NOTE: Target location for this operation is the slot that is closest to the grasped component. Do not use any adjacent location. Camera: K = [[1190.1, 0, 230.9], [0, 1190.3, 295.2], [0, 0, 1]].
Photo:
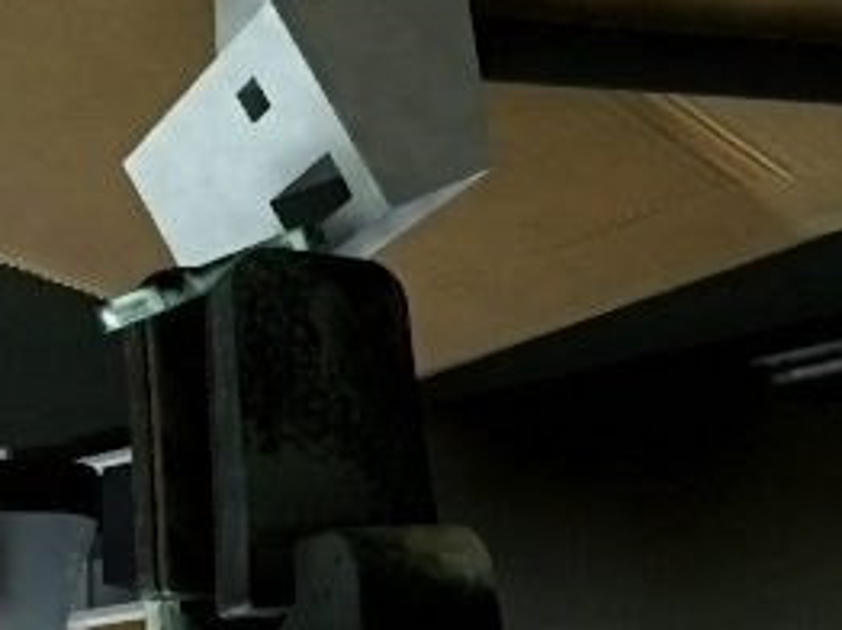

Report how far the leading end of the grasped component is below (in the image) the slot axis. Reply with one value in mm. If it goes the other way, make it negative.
+4.0

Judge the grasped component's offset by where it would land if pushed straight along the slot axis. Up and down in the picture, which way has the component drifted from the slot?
Down

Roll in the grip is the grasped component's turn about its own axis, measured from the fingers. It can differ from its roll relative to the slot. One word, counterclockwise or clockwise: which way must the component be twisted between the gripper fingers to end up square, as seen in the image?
counterclockwise

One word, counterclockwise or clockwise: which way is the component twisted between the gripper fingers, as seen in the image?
clockwise

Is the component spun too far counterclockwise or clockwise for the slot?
Clockwise

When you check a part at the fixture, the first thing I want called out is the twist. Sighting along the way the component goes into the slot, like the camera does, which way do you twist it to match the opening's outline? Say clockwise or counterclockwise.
counterclockwise

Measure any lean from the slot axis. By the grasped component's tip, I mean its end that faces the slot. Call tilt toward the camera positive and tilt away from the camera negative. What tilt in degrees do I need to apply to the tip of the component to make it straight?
-6°

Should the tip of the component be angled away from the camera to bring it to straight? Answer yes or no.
yes
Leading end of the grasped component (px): (299, 240)
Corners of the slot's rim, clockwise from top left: (268, 202), (328, 150), (354, 196), (293, 245)
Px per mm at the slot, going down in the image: 8.5
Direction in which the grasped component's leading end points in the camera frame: [0.78, -0.33, 0.53]
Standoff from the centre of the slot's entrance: 4.1 mm
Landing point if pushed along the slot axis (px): (323, 230)
